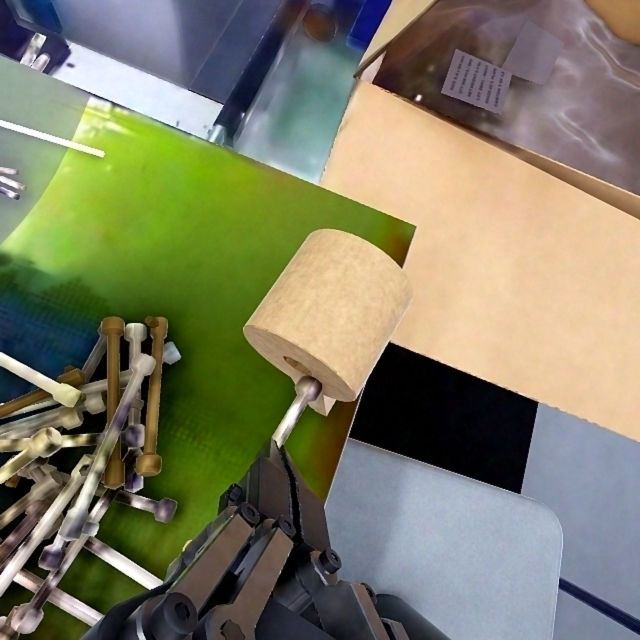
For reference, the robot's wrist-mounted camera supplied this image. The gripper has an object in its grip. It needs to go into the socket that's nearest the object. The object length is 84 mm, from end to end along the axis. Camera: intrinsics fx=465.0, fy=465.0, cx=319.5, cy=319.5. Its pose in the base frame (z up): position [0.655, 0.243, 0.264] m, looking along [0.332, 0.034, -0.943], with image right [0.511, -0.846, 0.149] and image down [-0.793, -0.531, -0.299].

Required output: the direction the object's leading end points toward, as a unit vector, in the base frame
[1.00, 0.01, -0.07]
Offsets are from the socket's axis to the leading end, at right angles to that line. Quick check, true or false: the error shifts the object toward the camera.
False
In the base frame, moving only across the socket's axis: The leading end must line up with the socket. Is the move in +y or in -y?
+y
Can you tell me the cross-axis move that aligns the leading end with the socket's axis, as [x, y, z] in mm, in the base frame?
[0.0, 9.0, 3.6]
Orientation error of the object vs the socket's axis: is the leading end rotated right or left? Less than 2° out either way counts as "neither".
neither
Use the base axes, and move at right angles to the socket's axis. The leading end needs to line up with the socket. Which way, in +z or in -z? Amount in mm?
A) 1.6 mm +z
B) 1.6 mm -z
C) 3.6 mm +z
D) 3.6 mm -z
C
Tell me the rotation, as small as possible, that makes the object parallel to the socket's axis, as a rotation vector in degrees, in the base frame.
[0, -4, -1]
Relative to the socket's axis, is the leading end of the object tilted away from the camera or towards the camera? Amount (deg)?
Away, 4°
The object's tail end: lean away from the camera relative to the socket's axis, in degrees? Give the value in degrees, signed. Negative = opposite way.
-4
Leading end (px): [313, 380]
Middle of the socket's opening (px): [297, 366]
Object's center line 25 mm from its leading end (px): [283, 431]
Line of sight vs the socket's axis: 77°
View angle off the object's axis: 73°
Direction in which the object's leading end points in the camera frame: [0.49, -0.78, 0.40]
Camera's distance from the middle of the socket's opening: 19.7 cm
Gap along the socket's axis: 0.8 mm
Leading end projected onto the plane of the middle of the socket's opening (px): [314, 379]
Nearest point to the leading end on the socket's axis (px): [296, 367]
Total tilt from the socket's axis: 4°
